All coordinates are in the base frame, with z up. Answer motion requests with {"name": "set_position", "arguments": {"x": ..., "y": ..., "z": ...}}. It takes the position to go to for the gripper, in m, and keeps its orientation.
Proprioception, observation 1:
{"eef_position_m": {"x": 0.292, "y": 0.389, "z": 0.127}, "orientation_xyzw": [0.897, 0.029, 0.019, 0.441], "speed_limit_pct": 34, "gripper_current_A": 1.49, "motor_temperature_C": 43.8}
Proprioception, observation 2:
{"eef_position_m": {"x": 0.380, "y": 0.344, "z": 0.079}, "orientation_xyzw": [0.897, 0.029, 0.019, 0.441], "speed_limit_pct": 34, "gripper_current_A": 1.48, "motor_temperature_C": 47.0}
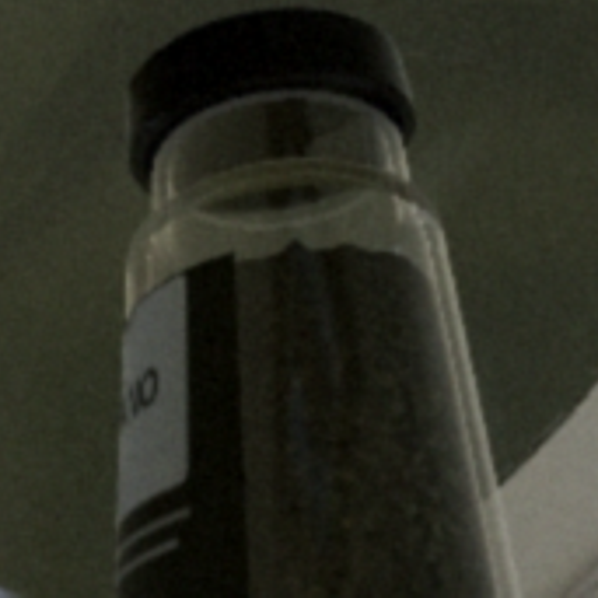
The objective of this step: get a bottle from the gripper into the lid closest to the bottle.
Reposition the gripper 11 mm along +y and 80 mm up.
{"name": "set_position", "arguments": {"x": 0.380, "y": 0.355, "z": 0.159}}
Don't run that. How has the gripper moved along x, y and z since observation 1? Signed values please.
{"x": 0.088, "y": -0.045, "z": -0.048}
